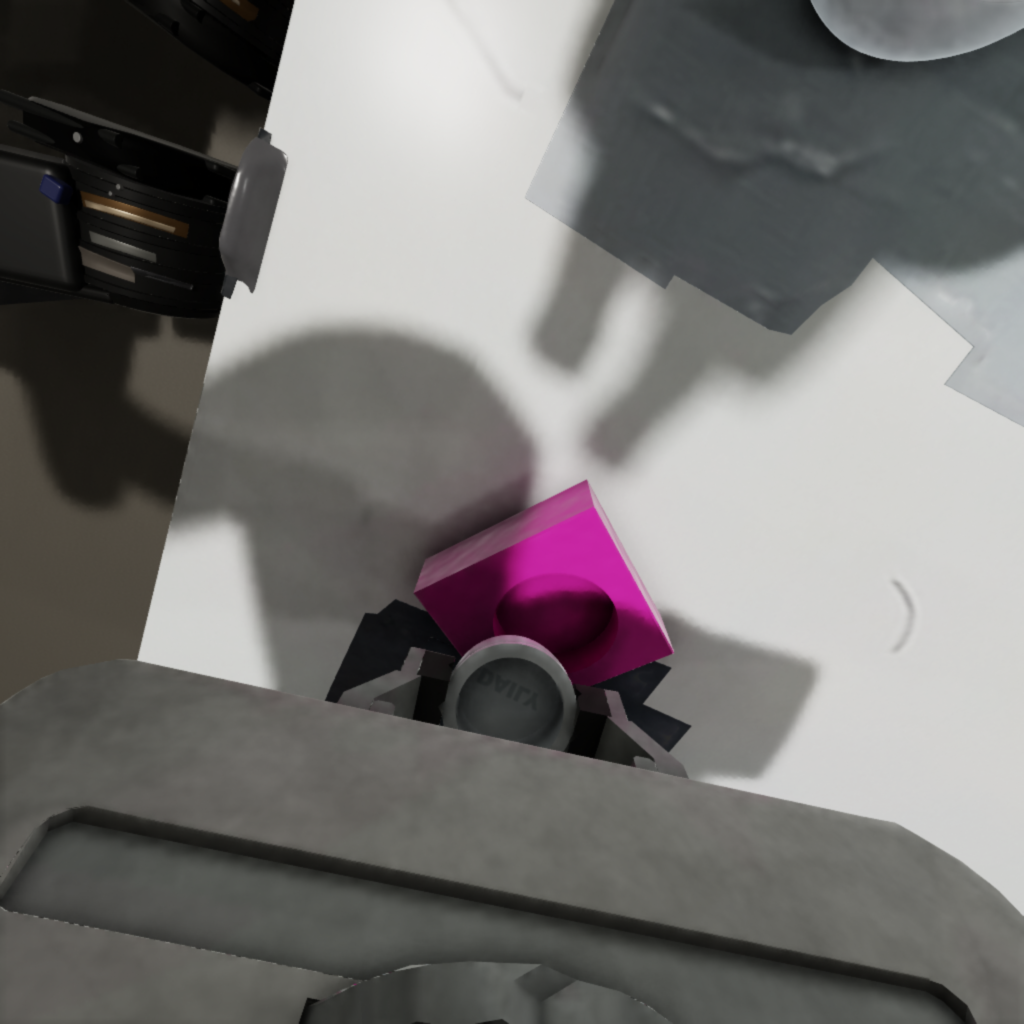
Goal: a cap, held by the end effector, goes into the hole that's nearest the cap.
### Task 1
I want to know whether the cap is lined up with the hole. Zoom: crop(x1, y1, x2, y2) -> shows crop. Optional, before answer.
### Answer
crop(340, 500, 650, 810)
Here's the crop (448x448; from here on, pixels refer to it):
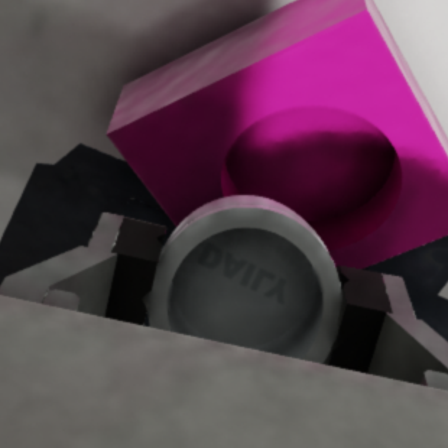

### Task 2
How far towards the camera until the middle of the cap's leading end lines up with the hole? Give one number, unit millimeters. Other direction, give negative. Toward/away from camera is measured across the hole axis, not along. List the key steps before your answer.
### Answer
Leading end at (242, 276), hole at (311, 182)
Gap along the axis ≈ 14.0 mm
Pushed straight in, it lands at (245, 234)
Its miss has a component of 52.3 px away from the camera
Scale that way ≈ 3.28 px/mm
Offset = 52.3 / 3.28 = 15.9 mm
=> 15.9

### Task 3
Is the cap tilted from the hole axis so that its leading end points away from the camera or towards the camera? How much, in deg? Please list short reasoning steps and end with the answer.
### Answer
Leading end at (242, 276)
10 mm back along its center line: (244, 291)
If it were straight, that would be at (241, 310)
The difference has a component of 15.3 px towards the camera
At about 3.42 px/mm, that's 15.3 / 3.42 = 4.5 mm
Its tail end leans asin(4.5 / 10) = 27° that way, so its leading end points away from the camera
=> Away, 27°
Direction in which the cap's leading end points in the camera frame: [-0.04, 0.02, 1.00]
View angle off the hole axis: 38°
